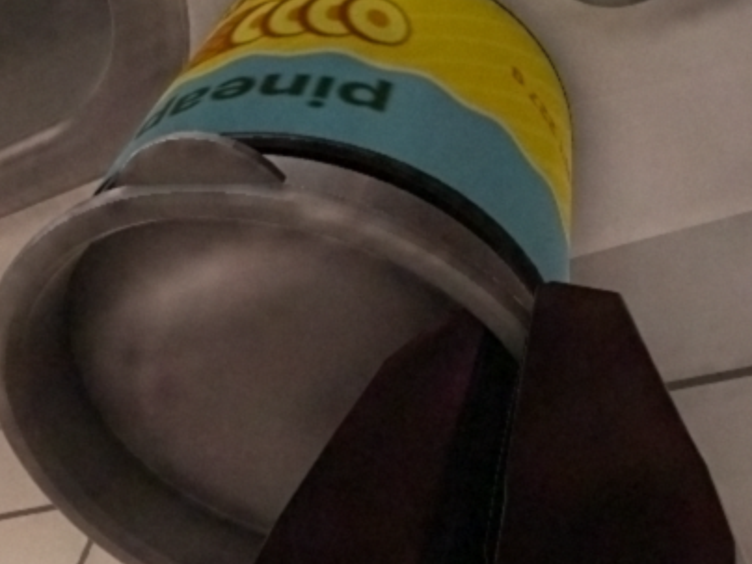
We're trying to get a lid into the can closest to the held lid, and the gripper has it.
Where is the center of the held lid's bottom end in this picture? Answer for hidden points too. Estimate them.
(297, 373)
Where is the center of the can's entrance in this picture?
(303, 348)
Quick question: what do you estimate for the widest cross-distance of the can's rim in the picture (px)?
486 px
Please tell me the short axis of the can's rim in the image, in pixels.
330 px
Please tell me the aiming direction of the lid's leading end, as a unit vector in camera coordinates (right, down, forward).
[0.22, -0.54, 0.81]
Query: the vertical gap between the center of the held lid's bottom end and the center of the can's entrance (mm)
7.8 mm
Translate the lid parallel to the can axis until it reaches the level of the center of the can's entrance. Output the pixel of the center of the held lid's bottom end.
(313, 326)
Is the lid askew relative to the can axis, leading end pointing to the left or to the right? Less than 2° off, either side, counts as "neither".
neither
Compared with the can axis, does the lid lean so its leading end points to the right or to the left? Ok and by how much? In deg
Right, 1°
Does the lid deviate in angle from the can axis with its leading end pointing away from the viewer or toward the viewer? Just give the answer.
Away
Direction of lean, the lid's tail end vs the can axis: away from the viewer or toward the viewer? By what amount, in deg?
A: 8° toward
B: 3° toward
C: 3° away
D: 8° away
B
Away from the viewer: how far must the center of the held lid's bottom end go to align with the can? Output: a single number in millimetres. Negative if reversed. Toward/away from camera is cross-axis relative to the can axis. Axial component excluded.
4.5
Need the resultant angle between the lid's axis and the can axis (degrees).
3°
